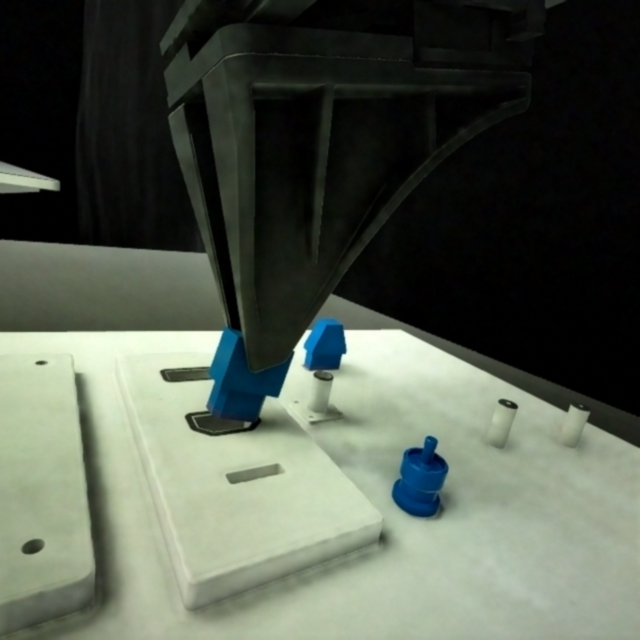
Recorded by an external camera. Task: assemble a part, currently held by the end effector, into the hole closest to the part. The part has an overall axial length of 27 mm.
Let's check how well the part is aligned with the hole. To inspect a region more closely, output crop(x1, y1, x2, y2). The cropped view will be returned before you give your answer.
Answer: crop(180, 340, 300, 460)
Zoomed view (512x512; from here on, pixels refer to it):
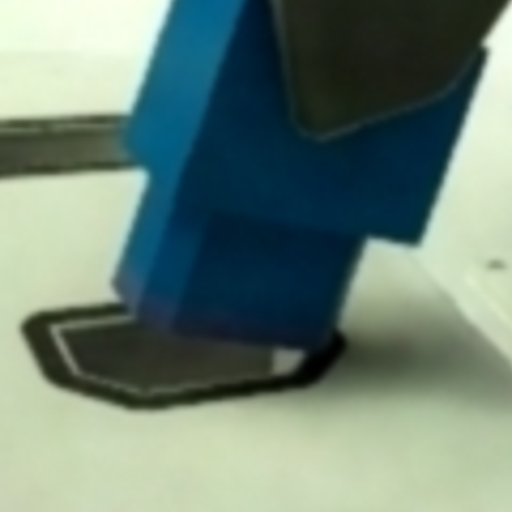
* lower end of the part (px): [225, 321]
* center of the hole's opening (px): [193, 345]
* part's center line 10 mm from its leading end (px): [269, 200]
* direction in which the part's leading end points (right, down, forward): [-0.34, 0.94, 0.04]
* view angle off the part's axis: 72°
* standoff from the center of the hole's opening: 2.9 mm
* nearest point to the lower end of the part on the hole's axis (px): [198, 312]
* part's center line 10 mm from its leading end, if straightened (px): [242, 203]
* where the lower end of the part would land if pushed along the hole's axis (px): [221, 355]
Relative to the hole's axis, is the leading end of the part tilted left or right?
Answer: left
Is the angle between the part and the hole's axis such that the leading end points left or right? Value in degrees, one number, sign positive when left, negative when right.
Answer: 12
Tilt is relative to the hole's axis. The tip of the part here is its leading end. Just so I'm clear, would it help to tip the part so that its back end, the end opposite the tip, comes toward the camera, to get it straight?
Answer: Yes
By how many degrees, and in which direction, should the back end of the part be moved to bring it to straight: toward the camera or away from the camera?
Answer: 11°, toward the camera
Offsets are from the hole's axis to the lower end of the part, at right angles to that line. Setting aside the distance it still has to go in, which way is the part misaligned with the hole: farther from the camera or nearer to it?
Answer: Nearer
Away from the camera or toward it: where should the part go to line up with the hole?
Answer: Away from it
